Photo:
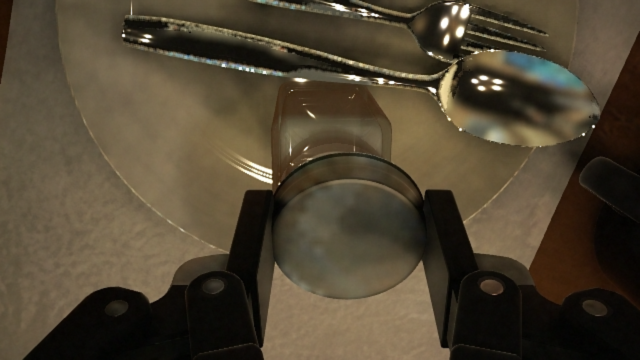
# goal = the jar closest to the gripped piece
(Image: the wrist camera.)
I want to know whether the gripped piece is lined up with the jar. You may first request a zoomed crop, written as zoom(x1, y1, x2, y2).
zoom(240, 70, 490, 320)
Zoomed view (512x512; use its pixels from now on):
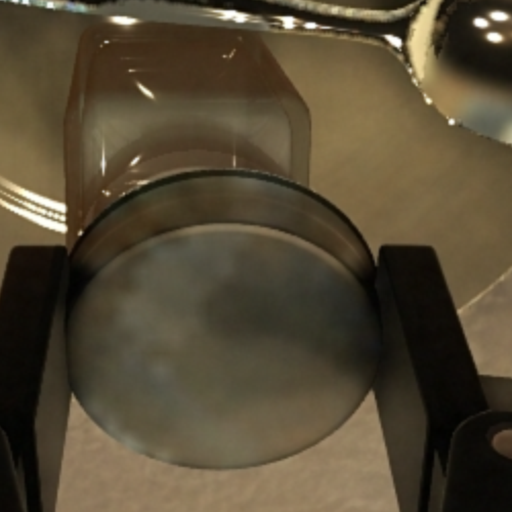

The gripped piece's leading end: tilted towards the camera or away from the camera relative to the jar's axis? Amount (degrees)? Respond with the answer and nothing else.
15.0° towards

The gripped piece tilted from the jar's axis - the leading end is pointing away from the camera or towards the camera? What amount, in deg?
15.0° towards

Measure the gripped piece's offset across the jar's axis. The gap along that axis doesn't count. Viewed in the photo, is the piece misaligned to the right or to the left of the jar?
Right

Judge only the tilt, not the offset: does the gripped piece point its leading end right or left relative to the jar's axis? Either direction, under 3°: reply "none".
Right

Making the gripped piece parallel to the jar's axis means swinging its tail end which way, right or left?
Right

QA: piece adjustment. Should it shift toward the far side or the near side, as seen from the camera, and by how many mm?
Far side, 1.9 mm
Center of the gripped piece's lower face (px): (218, 303)
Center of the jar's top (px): (195, 268)
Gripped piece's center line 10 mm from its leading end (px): (221, 349)
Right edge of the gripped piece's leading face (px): (379, 282)
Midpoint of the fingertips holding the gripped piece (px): (218, 297)
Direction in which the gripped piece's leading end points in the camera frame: [0.00, -0.55, 0.84]
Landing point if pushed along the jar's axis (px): (209, 253)
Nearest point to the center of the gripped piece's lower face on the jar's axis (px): (203, 318)
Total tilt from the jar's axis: 15.7°
